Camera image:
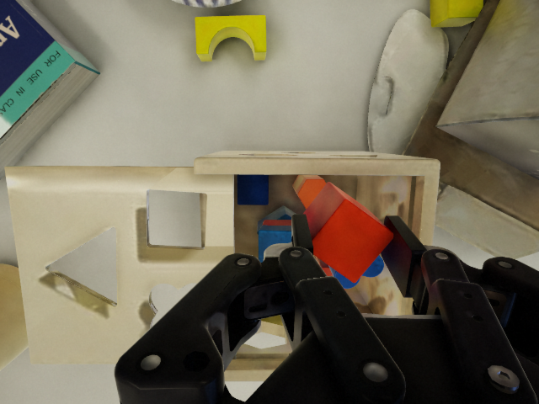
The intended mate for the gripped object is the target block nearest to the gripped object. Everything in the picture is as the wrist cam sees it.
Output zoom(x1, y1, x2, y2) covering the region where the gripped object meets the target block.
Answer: zoom(260, 150, 380, 270)
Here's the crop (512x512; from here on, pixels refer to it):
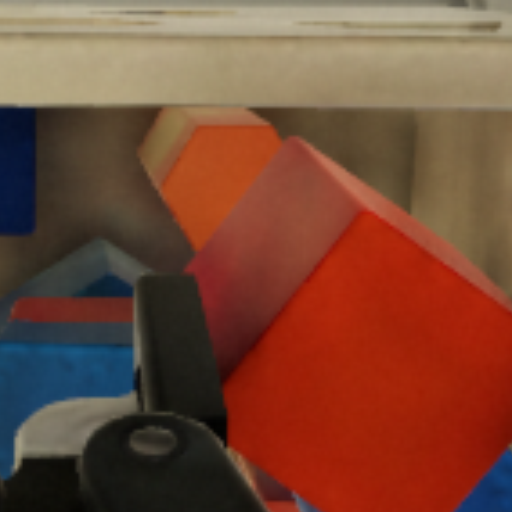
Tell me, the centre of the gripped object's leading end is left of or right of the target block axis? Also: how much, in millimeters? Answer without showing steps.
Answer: right, 1 mm
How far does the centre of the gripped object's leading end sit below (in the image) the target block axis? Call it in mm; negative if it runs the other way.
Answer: 1
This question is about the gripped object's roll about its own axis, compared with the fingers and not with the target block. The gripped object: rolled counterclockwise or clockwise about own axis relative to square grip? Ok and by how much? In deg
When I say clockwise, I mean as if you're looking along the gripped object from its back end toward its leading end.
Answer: clockwise, 35°
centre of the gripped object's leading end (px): (308, 268)
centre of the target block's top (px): (234, 189)
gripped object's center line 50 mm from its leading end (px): (377, 368)
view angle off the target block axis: 12°
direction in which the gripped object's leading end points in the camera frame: [0.03, -0.19, 0.98]
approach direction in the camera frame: [-0.02, -0.18, 0.98]
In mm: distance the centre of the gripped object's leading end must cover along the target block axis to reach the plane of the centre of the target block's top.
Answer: Hard to tell from nearly end-on: roughly 57 to 86 mm. A look from the side would help.
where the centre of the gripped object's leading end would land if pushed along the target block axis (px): (239, 195)
